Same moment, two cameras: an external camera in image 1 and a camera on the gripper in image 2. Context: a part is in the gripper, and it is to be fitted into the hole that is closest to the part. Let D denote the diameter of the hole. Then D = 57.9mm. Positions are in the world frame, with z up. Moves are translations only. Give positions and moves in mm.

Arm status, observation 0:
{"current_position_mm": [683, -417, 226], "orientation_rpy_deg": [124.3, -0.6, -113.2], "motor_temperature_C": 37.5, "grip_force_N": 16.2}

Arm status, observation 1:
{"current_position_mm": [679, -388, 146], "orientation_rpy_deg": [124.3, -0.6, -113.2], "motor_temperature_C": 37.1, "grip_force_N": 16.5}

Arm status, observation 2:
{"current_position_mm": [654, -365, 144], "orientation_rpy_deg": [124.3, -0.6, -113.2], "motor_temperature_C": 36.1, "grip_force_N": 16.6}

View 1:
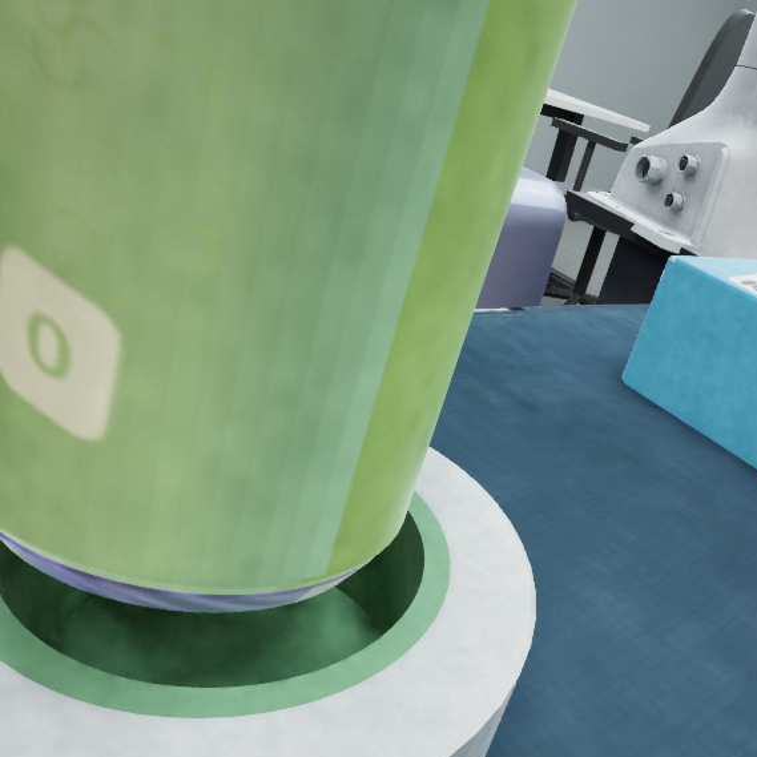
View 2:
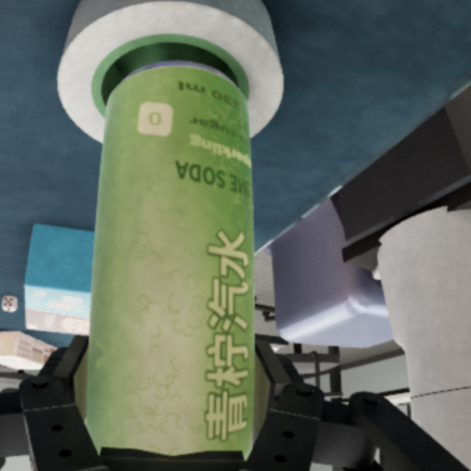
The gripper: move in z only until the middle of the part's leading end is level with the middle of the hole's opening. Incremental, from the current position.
[0, 0, -5]
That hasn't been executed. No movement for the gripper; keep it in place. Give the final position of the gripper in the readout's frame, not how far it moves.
[654, -365, 144]
